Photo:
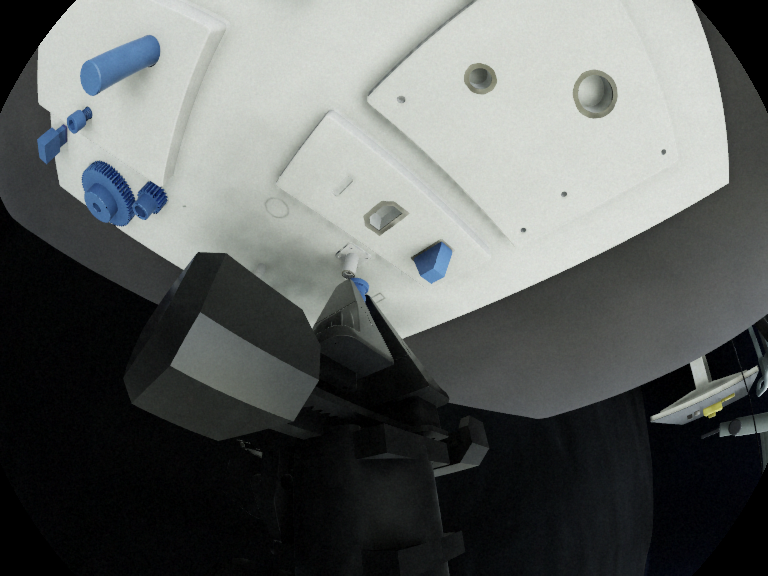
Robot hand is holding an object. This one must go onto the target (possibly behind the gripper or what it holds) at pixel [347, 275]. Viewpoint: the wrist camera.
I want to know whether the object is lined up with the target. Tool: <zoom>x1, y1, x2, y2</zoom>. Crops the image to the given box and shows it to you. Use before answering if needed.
<zoom>310, 240, 410, 340</zoom>
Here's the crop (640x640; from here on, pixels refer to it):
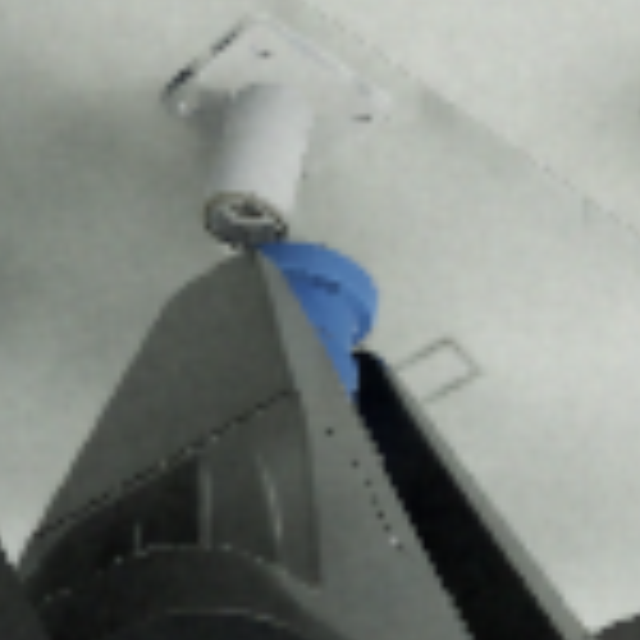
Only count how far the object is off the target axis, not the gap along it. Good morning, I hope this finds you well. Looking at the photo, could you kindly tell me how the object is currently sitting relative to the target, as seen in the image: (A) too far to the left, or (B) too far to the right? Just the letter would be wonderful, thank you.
B
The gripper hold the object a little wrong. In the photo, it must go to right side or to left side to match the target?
Left side
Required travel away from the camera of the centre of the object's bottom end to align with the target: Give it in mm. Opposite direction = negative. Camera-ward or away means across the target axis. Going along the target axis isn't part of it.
-2.6
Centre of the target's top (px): (242, 224)
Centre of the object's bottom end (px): (306, 284)
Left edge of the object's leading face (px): (232, 265)
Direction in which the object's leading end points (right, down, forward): [0.14, -0.81, 0.57]
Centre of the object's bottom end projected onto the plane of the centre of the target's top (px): (312, 258)
